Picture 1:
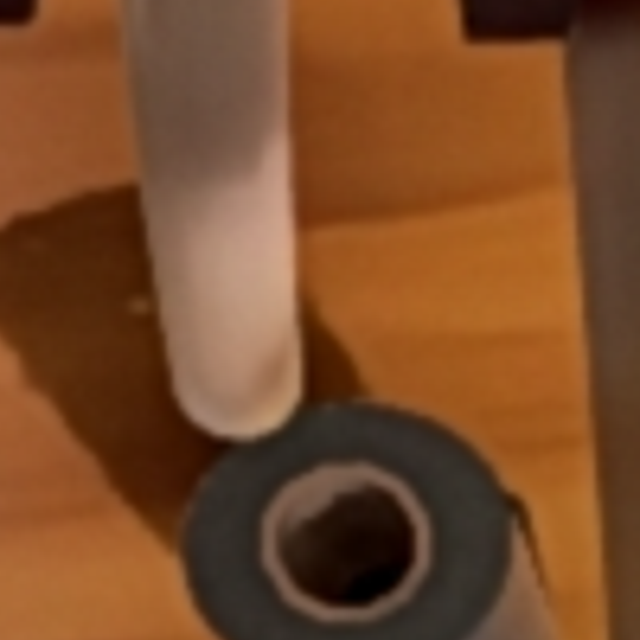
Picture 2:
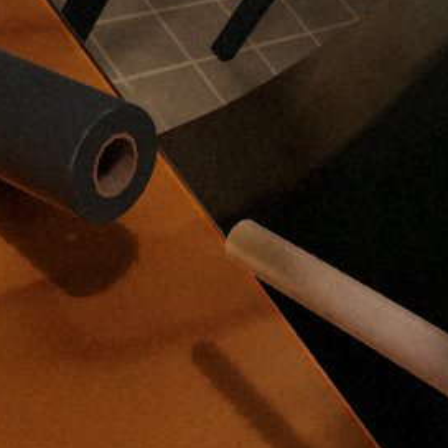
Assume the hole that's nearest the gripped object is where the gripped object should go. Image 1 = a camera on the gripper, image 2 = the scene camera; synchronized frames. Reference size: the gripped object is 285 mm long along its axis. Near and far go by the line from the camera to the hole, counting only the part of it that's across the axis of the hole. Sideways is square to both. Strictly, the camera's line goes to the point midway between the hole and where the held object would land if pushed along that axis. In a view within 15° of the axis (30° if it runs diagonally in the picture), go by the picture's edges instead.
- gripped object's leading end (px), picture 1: [238, 383]
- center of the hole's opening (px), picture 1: [345, 541]
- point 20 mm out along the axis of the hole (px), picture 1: [308, 482]
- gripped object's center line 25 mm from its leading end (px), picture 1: [226, 269]
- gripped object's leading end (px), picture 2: [239, 239]
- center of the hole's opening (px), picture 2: [115, 165]
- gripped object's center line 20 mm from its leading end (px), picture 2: [315, 283]
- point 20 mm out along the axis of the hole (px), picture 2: [189, 199]
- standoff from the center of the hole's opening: 31 mm
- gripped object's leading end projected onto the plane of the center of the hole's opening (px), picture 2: [123, 185]
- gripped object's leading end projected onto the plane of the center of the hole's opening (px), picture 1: [303, 488]
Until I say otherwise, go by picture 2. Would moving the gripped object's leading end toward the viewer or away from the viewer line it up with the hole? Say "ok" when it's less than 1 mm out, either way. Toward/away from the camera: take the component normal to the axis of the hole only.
toward
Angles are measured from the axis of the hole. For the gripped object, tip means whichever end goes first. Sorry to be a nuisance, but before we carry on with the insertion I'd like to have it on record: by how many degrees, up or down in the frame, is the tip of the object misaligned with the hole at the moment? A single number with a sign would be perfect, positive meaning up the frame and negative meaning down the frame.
+4°
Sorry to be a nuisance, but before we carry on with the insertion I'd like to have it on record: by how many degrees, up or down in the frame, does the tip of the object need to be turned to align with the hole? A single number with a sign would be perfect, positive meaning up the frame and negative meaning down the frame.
-4°
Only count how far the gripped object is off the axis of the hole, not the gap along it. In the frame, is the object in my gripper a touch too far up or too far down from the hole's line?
down
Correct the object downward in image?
No
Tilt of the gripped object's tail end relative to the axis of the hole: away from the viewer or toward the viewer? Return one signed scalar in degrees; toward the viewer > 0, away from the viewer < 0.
+7
